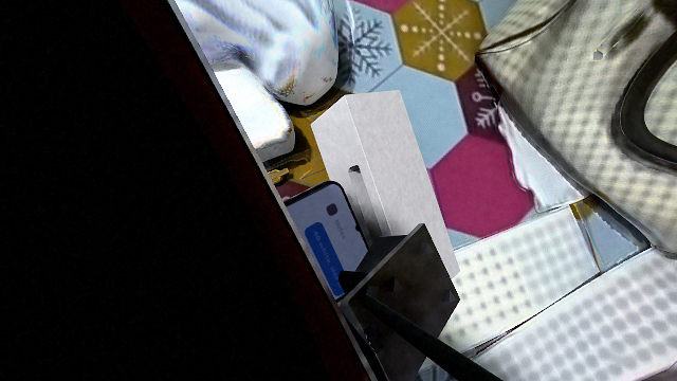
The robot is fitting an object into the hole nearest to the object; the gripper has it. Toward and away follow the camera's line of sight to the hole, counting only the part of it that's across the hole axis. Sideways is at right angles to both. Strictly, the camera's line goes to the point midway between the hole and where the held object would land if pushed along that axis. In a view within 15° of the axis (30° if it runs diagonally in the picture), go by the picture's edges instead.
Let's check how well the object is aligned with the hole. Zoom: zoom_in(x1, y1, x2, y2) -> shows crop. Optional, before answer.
zoom_in(270, 140, 480, 350)
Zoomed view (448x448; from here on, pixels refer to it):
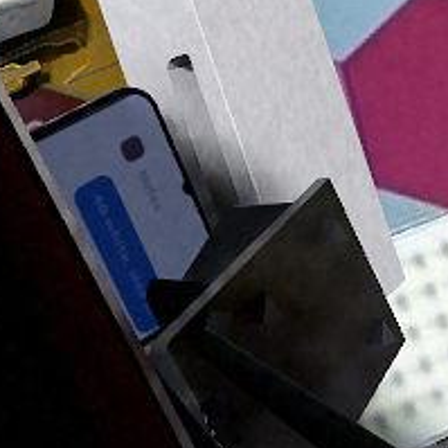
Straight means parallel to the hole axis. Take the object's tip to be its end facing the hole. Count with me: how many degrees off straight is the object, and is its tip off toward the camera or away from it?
15.4 degrees, toward the camera.
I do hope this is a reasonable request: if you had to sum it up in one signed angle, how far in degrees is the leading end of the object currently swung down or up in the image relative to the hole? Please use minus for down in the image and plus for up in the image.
+3.3°
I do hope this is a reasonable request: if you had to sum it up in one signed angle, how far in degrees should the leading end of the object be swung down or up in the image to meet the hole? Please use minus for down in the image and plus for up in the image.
-3.3°
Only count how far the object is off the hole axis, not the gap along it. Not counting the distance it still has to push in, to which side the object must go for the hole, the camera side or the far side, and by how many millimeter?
To the camera side, 6.1 mm.
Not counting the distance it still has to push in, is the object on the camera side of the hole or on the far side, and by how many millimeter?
On the far side, 6.1 mm.
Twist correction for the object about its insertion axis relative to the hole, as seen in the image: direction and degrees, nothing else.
counterclockwise 6.0°
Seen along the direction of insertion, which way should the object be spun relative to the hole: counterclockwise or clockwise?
It should be spun counterclockwise.
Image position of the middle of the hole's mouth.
(216, 173)
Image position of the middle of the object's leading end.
(188, 182)
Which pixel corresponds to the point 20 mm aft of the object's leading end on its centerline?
(133, 215)
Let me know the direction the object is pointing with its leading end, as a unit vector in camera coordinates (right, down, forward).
[0.84, -0.43, 0.34]
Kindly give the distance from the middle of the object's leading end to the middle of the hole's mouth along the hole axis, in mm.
6.3 mm
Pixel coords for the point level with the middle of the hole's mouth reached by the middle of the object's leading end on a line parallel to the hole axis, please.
(203, 175)
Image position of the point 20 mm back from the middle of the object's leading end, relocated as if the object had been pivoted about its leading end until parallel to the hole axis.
(137, 208)
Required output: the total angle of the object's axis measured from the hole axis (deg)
15.8°
